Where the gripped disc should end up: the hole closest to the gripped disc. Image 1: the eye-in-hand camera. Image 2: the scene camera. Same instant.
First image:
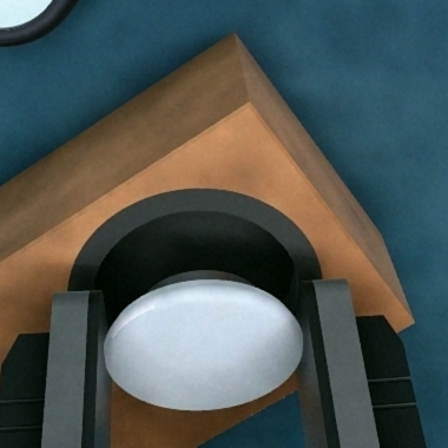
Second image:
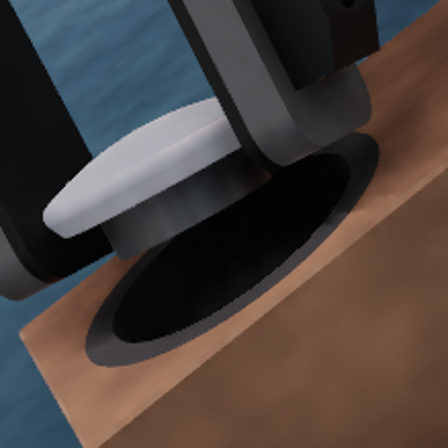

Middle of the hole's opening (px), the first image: (196, 298)
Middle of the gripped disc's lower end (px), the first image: (202, 310)
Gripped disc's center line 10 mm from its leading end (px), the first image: (205, 364)
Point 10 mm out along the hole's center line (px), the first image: (200, 338)
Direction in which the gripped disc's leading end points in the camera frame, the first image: [-0.09, -0.72, 0.69]
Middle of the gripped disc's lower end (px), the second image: (195, 218)
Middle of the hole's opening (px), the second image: (230, 245)
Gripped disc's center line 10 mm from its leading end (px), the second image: (152, 139)
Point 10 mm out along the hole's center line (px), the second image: (179, 176)
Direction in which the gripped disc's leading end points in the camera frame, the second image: [0.47, 0.88, 0.08]
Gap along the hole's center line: 5 mm
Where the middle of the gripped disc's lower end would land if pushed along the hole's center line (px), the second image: (223, 254)
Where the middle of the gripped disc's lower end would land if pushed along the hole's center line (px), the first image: (200, 289)
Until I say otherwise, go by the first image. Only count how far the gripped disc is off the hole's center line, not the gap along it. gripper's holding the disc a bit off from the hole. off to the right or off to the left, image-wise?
to the right
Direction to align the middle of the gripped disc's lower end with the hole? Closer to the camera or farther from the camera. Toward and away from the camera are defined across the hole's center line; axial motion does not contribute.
Farther
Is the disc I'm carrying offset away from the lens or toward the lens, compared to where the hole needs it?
It's offset toward the lens.
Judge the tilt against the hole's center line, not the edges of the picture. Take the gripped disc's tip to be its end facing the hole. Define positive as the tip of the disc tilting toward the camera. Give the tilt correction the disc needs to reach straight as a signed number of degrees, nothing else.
-15
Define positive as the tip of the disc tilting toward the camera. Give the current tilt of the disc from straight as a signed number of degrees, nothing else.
15
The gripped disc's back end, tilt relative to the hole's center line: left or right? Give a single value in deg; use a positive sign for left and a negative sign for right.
2
